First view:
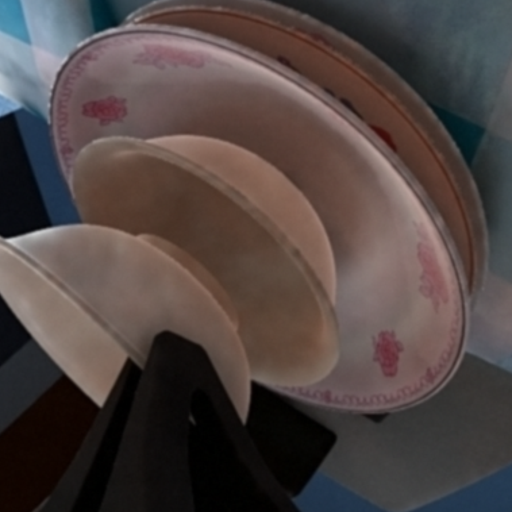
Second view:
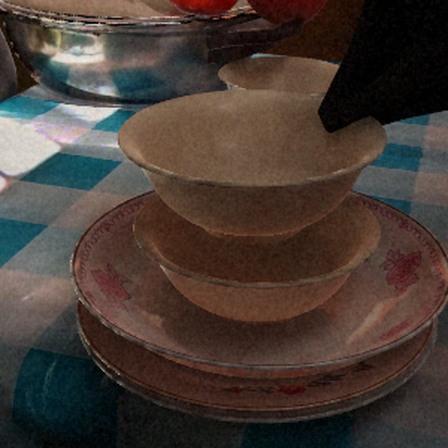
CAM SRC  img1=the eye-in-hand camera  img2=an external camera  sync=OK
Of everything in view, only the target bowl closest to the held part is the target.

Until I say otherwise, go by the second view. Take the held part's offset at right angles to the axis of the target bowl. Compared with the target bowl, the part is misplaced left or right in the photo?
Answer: Left
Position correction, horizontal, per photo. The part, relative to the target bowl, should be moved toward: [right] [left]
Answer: Right
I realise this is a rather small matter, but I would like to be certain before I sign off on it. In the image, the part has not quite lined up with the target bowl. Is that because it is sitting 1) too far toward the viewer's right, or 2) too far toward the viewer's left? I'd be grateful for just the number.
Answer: 2
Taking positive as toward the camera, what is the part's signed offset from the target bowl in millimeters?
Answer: +3.7 mm
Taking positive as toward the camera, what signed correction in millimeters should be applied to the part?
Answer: -3.7 mm
